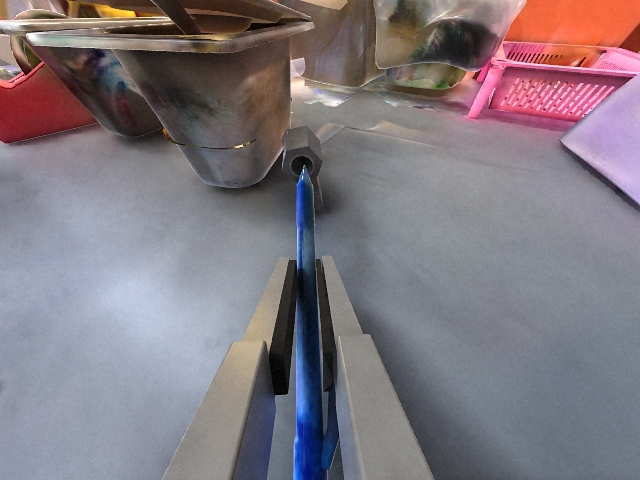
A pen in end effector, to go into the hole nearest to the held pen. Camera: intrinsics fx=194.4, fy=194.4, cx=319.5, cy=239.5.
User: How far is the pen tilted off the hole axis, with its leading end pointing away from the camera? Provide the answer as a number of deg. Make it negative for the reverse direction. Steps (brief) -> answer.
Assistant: Leading end at [304, 165]
50 mm back along its center line: [306, 233]
If it were straight, that would be at [306, 221]
The difference has a component of 13.1 px away from the camera
At about 1.44 px/mm, that's 13.1 / 1.44 = 9.1 mm
Its back end leans asin(9.1 / 50) = 10° that way, so its leading end points toward the camera
Answer: -10
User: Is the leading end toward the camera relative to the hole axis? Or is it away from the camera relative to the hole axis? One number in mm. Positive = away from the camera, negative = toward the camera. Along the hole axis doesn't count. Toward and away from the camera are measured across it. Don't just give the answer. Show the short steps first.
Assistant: Leading end at [304, 165], hole at [302, 166]
Gap along the axis ≈ 2.7 mm
Pushed straight in, it lands at [304, 163]
Its miss has a component of 3.4 px toward the camera
Scale that way ≈ 1.47 px/mm
Offset = 3.4 / 1.47 = 2.3 mm
Answer: -2.3
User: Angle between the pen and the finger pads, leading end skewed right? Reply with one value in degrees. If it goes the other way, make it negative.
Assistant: 0
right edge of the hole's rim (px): [312, 166]
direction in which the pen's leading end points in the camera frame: [-0.06, -0.87, 0.49]
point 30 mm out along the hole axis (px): [302, 195]
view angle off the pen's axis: 40°
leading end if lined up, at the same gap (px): [302, 168]
